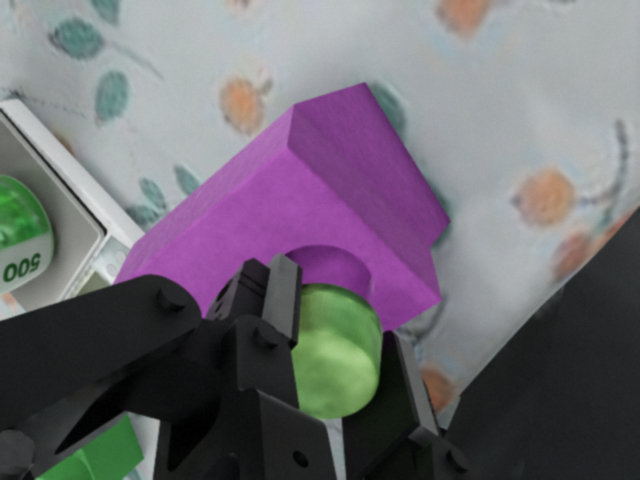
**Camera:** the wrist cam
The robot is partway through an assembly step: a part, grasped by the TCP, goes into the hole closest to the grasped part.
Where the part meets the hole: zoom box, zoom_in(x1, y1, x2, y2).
zoom_in(130, 150, 460, 480)
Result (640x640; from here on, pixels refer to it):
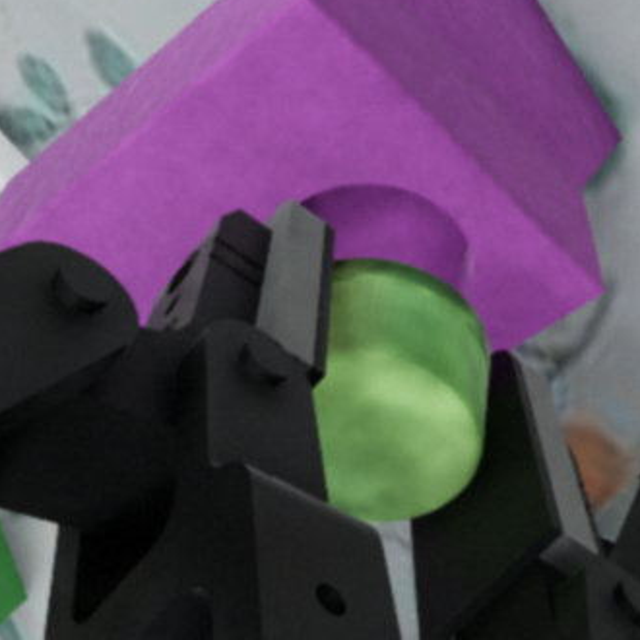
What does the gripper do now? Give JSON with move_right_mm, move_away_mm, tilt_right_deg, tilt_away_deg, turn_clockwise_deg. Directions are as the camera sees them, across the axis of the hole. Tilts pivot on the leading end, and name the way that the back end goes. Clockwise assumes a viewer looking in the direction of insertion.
{"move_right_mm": -1.3, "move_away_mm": 13.0, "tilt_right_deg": 6, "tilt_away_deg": 1, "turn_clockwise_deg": 0}
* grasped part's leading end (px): [374, 349]
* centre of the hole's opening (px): [368, 270]
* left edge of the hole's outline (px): [263, 266]
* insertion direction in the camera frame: [0.03, -0.55, 0.83]
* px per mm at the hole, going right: 6.2
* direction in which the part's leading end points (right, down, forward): [0.12, -0.54, 0.83]
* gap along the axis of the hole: 33 mm
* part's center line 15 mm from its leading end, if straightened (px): [371, 433]
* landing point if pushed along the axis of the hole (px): [379, 205]
